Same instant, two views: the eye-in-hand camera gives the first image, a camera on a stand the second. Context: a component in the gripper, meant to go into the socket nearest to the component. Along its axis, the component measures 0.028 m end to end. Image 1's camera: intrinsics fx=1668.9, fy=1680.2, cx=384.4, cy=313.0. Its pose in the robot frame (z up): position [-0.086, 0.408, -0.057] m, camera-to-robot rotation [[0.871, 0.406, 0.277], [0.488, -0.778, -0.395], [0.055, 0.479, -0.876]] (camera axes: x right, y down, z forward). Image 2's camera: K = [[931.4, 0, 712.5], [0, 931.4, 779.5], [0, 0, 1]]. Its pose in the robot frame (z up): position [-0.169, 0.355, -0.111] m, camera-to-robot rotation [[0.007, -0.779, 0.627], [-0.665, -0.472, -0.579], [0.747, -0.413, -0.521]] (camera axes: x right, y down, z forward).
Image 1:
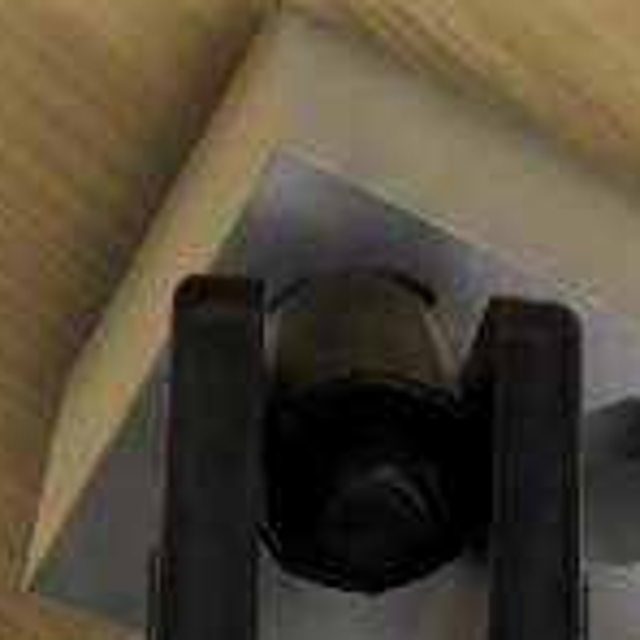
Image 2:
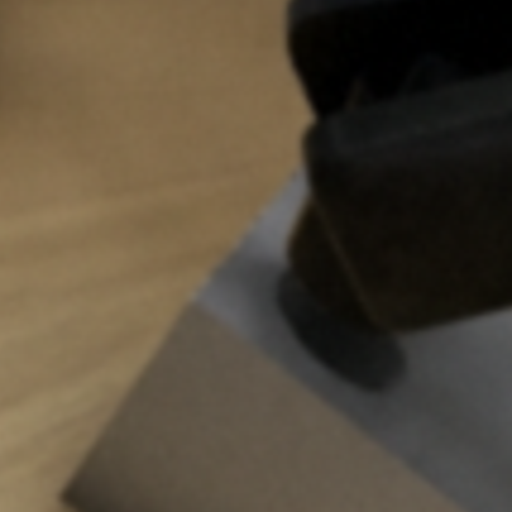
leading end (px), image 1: (351, 360)
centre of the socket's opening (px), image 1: (356, 357)
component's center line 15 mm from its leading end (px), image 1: (361, 440)
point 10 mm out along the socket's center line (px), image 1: (361, 416)
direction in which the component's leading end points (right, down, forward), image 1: [-0.07, -0.39, 0.92]
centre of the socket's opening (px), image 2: (345, 332)
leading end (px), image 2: (349, 284)
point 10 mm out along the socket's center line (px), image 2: (387, 280)
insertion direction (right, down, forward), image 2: [-0.75, 0.41, 0.52]
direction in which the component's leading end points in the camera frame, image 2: [-0.68, 0.43, 0.60]
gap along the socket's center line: 7 mm
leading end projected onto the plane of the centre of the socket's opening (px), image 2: (319, 323)
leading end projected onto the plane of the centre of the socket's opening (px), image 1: (348, 319)

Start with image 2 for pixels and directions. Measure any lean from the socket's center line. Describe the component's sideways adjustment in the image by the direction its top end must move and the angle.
Right, 5.4°

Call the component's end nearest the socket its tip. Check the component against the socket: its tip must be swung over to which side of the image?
Left

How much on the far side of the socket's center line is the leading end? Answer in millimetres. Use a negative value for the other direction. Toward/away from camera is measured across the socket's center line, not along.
-3

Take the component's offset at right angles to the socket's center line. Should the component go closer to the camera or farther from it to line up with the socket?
Farther

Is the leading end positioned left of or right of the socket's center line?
left
